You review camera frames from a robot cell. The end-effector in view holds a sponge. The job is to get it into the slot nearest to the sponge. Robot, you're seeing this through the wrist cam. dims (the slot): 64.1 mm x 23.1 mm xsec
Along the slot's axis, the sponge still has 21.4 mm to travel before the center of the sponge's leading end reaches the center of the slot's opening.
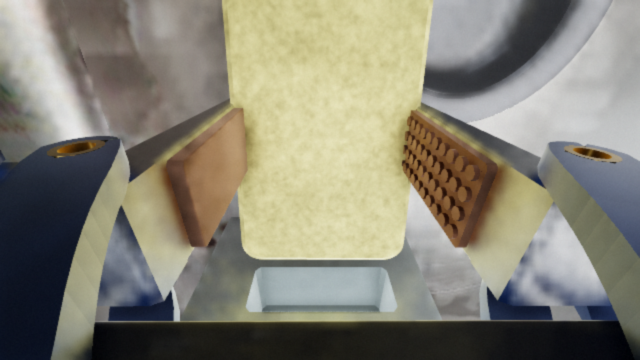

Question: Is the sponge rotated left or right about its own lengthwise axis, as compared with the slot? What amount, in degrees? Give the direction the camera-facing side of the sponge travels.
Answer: right, 0.6°

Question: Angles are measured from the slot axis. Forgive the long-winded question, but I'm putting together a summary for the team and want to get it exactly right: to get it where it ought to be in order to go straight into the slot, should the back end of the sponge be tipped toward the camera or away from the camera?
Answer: Toward

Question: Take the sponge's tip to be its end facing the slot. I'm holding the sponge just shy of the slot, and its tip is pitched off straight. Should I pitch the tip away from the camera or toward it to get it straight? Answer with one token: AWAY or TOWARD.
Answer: AWAY

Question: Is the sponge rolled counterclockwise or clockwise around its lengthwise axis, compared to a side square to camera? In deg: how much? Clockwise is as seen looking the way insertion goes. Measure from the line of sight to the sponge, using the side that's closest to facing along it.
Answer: counterclockwise, 2.2°

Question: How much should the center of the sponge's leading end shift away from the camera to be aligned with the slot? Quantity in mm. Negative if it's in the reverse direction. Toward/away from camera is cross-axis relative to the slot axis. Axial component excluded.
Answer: -3.3

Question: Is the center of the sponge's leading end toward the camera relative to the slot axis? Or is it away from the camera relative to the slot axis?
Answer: away
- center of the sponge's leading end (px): [322, 247]
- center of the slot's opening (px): [321, 287]
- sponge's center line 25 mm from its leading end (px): [323, 191]
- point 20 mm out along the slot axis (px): [321, 255]
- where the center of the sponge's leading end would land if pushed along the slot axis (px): [321, 281]
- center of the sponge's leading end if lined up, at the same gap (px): [321, 253]
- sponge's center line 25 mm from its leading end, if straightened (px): [323, 198]
